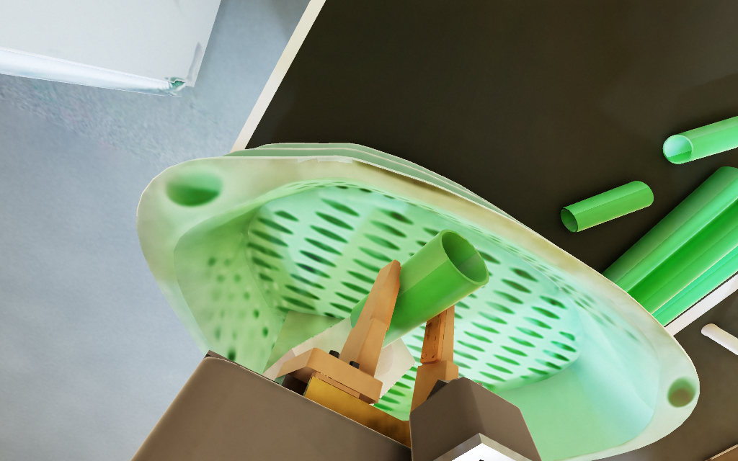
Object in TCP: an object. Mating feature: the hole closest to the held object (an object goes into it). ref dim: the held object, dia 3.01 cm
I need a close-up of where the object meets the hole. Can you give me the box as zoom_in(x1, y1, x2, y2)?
zoom_in(280, 211, 530, 461)
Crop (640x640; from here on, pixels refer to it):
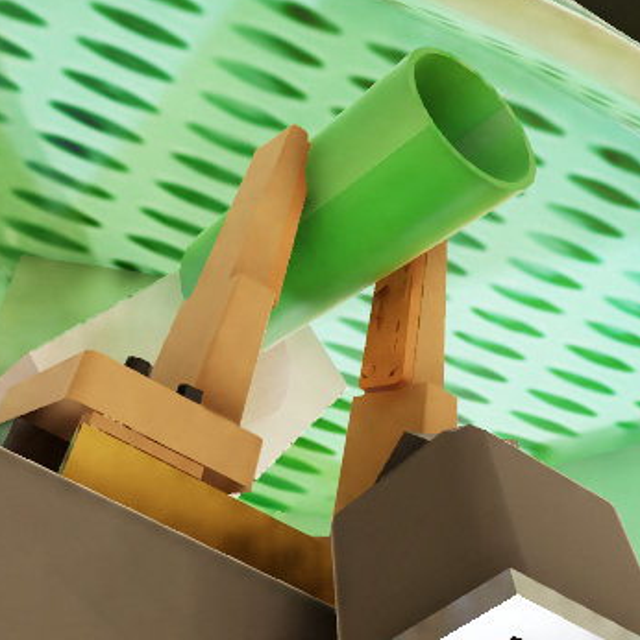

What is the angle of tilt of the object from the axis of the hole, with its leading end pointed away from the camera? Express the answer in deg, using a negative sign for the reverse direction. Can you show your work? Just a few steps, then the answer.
Leading end at (234, 289)
50 mm back along its center line: (375, 186)
If it were straight, that would be at (376, 190)
The difference has a component of 1.7 px away from the camera
At about 2.91 px/mm, that's 1.7 / 2.91 = 0.6 mm
Its tail end leans asin(0.6 / 50) = 1° that way, so its leading end points toward the camera
=> -1

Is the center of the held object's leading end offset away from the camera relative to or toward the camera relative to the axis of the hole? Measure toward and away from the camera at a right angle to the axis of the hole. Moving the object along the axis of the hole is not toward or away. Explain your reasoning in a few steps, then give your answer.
Leading end at (234, 289), hole at (236, 352)
Gap along the axis ≈ 15.2 mm
Pushed straight in, it lands at (200, 313)
Its miss has a component of 12.0 px toward the camera
Scale that way ≈ 3.17 px/mm
Offset = 12.0 / 3.17 = 3.8 mm
=> Toward

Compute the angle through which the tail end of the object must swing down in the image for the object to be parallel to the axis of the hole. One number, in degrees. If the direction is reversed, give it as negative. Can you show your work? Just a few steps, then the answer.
Leading end at (234, 289)
50 mm back along its center line: (375, 186)
If it were straight, that would be at (376, 190)
The difference has a component of 4.5 px up in the image
At about 5.25 px/mm, that's 4.5 / 5.25 = 0.9 mm
Its tail end leans asin(0.9 / 50) = 1° that way, so its leading end points down in the image
=> +1

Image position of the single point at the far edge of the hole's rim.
(276, 324)

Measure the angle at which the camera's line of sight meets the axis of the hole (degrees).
40°

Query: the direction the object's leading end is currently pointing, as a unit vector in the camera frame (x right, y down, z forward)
[-0.55, 0.60, 0.58]

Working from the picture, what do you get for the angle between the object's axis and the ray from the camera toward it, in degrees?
43°
